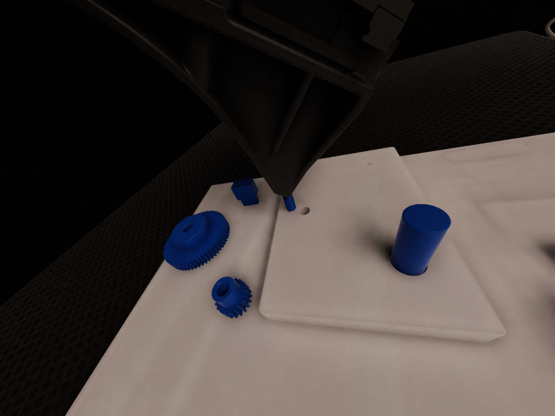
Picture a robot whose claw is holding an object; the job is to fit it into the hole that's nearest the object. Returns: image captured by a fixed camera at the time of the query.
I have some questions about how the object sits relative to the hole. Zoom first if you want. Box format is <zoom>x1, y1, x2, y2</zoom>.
<zoom>260, 140, 360, 240</zoom>
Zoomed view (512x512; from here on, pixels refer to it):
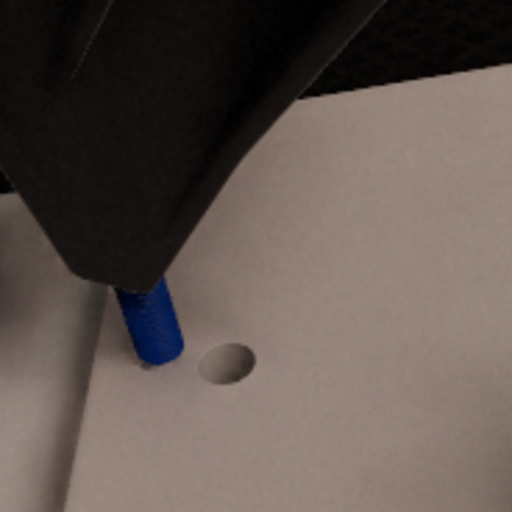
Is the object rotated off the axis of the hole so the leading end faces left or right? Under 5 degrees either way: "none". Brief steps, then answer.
Leading end at (160, 348)
10 mm back along its center line: (146, 304)
If it were straight, that would be at (145, 304)
The difference has a component of 0.4 px right
At about 6.45 px/mm, that's 0.4 / 6.45 = 0.1 mm
Its upper end leans asin(0.1 / 10) = 1° that way, so its leading end points left
=> none
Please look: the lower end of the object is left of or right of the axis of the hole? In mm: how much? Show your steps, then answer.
Leading end at (160, 348), hole at (226, 362)
Gap along the axis ≈ 1.6 mm
Pushed straight in, it lands at (162, 355)
Its miss has a component of 58.6 px left
Scale that way ≈ 6.25 px/mm
Offset = 58.6 / 6.25 = 9.4 mm
=> 9.4 mm left
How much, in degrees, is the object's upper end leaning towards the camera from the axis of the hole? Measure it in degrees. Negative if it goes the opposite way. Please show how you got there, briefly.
If it were straight, the object would be seen about 47° from end-on
It's seen about 47° from end-on
Its upper end leans 47 - 47 = 0°
=> 0
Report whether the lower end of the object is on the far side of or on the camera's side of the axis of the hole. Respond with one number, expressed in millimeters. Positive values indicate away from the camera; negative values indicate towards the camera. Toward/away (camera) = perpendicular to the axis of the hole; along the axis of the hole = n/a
5.6
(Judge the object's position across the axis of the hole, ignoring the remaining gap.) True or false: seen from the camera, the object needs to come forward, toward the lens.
True
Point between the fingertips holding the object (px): (106, 252)
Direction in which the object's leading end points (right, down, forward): [0.27, 0.69, 0.67]
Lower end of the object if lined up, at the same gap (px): (224, 355)
